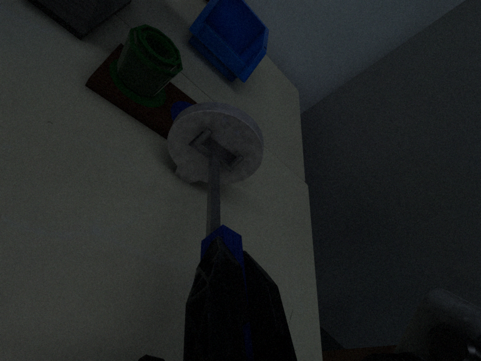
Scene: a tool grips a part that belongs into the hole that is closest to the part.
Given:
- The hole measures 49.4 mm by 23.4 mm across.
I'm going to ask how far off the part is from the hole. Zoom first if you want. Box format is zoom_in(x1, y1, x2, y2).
zoom_in(120, 70, 320, 270)
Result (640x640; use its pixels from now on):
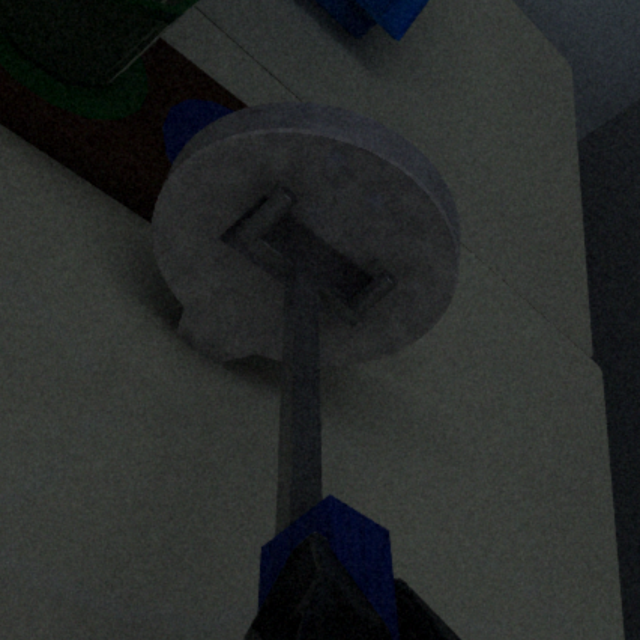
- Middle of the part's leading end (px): (318, 253)
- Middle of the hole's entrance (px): (305, 264)
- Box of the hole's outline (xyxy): [217, 194, 389, 324]
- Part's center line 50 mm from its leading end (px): (321, 358)
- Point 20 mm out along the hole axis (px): (295, 309)
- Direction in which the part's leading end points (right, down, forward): [-0.07, -0.61, 0.79]
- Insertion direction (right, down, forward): [0.08, -0.73, 0.68]
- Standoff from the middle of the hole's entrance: 5.6 mm
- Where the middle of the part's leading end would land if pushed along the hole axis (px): (321, 241)
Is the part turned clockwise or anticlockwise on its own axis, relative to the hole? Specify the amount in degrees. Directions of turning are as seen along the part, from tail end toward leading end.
Clockwise, 1 degree
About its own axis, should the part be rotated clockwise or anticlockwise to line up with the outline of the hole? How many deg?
Anticlockwise, 1 degree
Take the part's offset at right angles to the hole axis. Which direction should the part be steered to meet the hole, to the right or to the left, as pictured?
It should be steered to the left.
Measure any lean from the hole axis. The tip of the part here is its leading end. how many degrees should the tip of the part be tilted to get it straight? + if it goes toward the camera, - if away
+11°
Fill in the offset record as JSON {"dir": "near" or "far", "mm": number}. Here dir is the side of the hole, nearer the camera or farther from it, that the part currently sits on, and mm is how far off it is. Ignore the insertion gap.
{"dir": "near", "mm": 10.3}
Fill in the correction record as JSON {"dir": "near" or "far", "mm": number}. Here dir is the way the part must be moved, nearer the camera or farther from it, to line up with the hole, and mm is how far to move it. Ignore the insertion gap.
{"dir": "far", "mm": 10.3}
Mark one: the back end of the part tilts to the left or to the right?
right
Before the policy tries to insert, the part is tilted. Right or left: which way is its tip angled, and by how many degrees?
Left, 6 degrees
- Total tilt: 13 degrees
